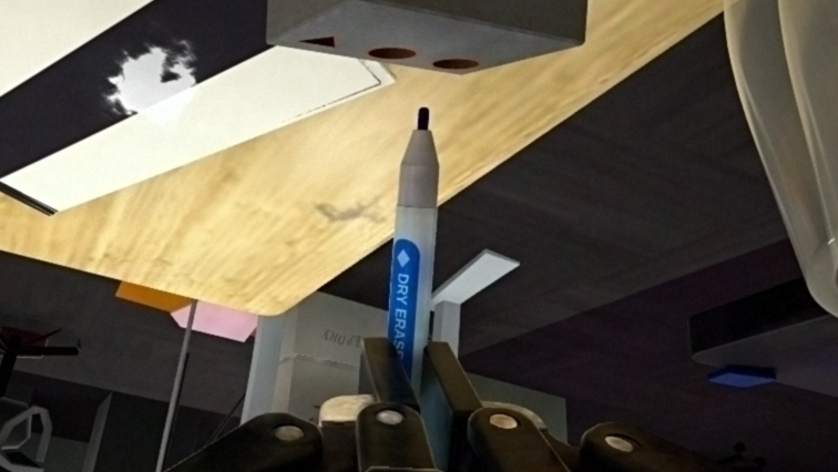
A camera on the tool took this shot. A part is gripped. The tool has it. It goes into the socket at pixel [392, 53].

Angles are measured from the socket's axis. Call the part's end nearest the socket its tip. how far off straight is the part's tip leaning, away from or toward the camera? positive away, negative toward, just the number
-5.9°

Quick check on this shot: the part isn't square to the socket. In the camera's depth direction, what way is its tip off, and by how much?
Toward the camera, 5.9°

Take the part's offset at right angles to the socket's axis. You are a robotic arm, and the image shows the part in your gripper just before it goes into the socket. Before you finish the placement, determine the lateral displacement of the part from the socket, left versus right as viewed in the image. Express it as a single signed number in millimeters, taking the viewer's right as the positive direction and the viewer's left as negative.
+7.8 mm

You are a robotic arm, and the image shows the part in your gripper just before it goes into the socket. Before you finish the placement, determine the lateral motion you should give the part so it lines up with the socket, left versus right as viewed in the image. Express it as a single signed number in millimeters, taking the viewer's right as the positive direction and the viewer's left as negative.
-7.8 mm
